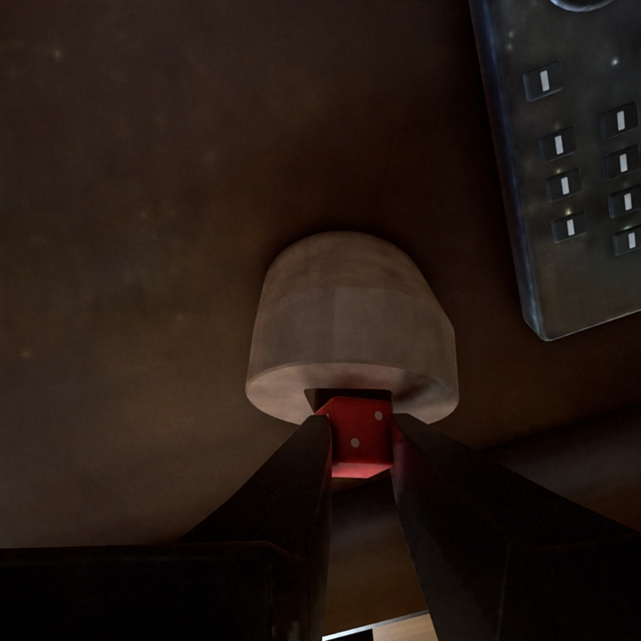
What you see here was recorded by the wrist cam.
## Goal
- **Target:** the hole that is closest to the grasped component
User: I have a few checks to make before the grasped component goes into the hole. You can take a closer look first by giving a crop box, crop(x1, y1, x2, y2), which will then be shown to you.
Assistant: crop(270, 300, 460, 490)
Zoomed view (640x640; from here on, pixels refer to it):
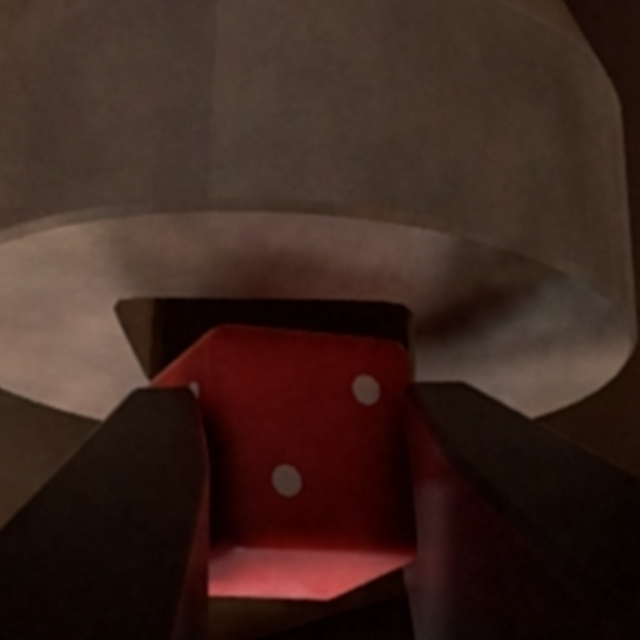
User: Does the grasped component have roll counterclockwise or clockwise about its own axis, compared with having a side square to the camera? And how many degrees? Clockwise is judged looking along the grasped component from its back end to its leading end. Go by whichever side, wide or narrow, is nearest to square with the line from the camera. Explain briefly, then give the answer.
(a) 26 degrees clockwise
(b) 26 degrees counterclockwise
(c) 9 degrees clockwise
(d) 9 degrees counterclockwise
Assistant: Across its leading end, its midline runs from (172, 350) to (365, 368)
Square to the camera, that would run from (165, 366) to (377, 352)
So it's rolled about 26° clockwise
=> a
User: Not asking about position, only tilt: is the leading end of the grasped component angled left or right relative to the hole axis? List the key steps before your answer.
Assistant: Leading end at (270, 359)
10 mm back along its center line: (282, 511)
If it were straight, that would be at (265, 512)
The difference has a component of 17.0 px right
At about 15.86 px/mm, that's 17.0 / 15.86 = 1.1 mm
Its back end leans asin(1.1 / 10) = 6° that way, so its leading end points left
=> Left
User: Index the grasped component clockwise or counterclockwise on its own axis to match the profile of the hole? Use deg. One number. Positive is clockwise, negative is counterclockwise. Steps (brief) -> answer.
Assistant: Across its leading end, its midline runs from (172, 350) to (365, 368)
Matched to the hole, that would run from (165, 368) to (377, 350)
So it's rolled about 29° clockwise
=> -29
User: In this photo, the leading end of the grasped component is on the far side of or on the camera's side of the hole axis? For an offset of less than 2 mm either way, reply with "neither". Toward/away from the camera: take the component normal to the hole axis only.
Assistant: neither
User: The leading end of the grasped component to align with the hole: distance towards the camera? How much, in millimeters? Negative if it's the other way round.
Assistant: -0.4
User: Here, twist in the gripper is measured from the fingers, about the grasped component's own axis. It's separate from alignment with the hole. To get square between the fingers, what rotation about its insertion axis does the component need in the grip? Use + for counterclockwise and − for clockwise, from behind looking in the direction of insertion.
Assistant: 20°
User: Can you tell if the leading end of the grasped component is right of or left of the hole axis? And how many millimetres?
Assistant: 0.0 mm
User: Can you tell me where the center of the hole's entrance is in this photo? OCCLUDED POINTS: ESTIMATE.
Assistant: (271, 348)
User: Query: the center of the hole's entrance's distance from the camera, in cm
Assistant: 11.2 cm
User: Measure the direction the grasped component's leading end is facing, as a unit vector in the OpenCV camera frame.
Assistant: [-0.04, -0.87, 0.48]
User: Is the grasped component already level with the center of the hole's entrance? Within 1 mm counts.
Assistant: Yes
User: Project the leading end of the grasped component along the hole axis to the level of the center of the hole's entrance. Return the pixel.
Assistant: (271, 346)
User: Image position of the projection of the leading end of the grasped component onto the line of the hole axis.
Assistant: (270, 361)
